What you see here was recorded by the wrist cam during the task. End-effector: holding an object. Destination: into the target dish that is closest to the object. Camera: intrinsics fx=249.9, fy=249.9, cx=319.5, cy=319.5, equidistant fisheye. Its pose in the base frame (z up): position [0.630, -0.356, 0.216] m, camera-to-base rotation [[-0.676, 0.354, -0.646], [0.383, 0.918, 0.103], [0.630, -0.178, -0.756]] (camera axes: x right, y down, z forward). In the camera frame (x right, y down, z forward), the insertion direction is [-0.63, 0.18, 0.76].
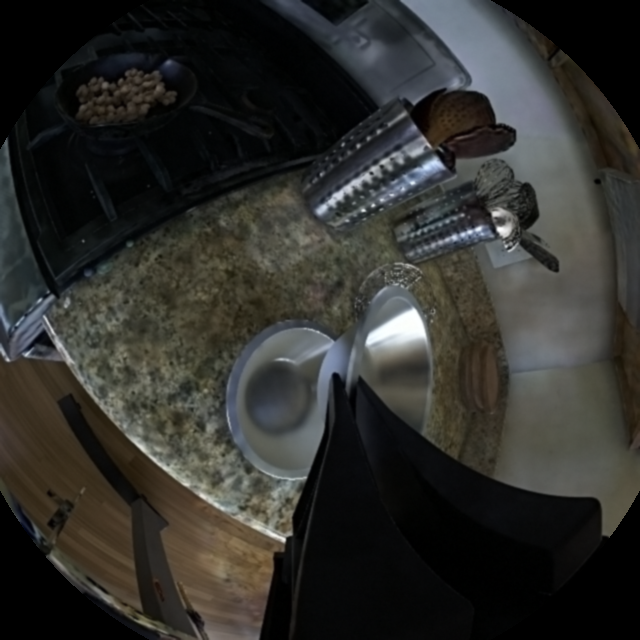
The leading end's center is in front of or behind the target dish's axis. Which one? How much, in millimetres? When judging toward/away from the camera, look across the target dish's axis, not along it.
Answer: behind, 12 mm
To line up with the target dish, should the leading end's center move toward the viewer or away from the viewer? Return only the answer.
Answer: toward
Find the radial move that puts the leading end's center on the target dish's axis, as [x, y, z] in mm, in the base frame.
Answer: [18.4, 5.7, 0.0]
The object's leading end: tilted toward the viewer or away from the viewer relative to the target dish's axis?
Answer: toward
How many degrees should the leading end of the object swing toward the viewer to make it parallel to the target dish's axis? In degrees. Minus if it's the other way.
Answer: -11
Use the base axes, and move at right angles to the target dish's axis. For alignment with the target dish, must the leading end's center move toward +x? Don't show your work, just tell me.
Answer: yes
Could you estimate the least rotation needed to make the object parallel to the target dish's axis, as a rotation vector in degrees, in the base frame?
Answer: [9, 7, 0]
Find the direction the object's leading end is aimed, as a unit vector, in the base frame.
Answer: [0.12, -0.16, -0.98]
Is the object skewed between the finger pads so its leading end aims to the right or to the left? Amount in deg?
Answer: left, 43°
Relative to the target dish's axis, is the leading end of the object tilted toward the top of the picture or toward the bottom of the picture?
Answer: up
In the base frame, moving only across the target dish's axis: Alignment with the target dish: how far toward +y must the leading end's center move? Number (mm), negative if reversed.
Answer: 6
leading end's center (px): (347, 385)
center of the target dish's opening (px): (307, 401)
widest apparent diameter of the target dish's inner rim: 144 px
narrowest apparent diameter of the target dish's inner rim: 120 px
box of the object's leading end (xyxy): [315, 338, 370, 432]
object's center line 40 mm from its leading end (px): (395, 389)
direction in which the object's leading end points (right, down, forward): [-0.76, 0.07, 0.65]
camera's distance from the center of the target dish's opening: 21.5 cm
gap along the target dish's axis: 35 mm
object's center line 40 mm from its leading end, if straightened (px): (389, 385)
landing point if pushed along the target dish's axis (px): (319, 384)
